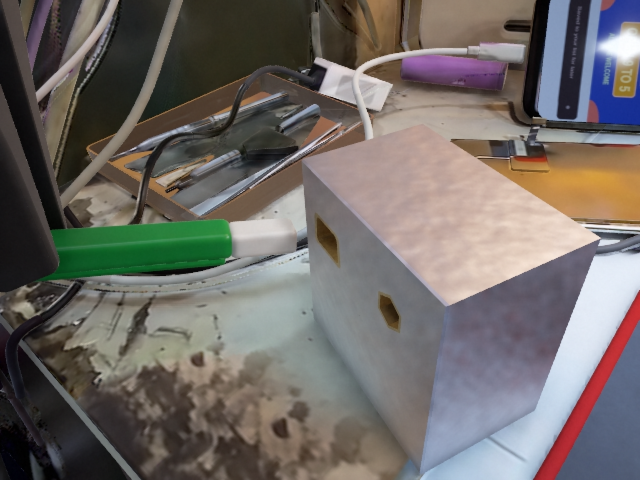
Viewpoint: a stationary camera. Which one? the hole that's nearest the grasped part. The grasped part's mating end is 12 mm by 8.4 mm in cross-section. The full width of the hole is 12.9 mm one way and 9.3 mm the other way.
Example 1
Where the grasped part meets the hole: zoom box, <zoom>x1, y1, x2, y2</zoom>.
<zoom>140, 150, 390, 400</zoom>
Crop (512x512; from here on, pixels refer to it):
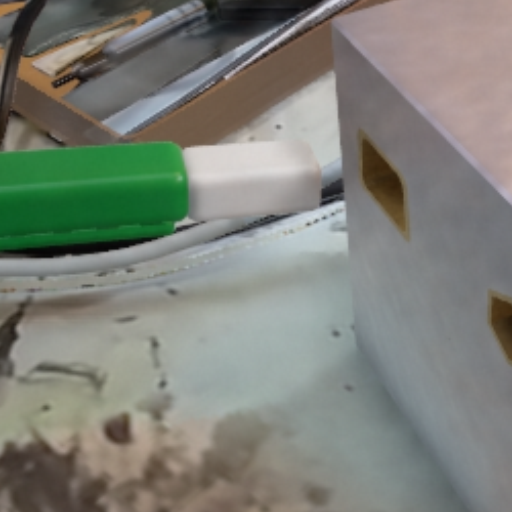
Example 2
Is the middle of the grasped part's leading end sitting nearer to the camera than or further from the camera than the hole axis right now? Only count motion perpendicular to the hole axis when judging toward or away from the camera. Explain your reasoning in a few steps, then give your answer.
Leading end at x=315, y=174, hole at x=382, y=182
Gap along the axis ≈ 9.7 mm
Pushed straight in, it lands at x=380, y=151
Its miss has a component of 8.5 px nearer to the camera
Scale that way ≈ 2.51 px/mm
Offset = 8.5 / 2.51 = 3.4 mm
Final answer: nearer
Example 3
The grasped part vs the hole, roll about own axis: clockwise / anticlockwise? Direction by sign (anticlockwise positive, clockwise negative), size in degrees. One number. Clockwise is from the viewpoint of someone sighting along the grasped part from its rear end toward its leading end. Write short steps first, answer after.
Across its leading end, its midline runs from x=314, y=196 to x=316, y=151
Matched to the hole, that would run from x=314, y=194 to x=316, y=153
So it's rolled about 8° anticlockwise
Final answer: 8
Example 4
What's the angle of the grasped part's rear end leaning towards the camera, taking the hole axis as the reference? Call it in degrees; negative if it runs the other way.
-5
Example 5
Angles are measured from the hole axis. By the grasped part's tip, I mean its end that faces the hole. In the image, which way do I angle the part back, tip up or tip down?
Tip up
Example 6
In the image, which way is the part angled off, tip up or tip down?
Tip down
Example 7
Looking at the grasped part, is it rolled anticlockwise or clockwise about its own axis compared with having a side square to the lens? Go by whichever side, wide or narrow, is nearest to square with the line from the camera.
clockwise
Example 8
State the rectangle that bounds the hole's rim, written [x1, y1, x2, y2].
[361, 139, 405, 231]
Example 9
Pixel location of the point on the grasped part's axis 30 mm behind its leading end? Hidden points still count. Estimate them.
x=81, y=192
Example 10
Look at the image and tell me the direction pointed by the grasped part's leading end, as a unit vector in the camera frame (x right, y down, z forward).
[0.97, -0.08, 0.25]
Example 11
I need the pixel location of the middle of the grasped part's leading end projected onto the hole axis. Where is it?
x=318, y=205
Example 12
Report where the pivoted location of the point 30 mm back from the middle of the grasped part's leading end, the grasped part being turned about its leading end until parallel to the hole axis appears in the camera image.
x=94, y=250
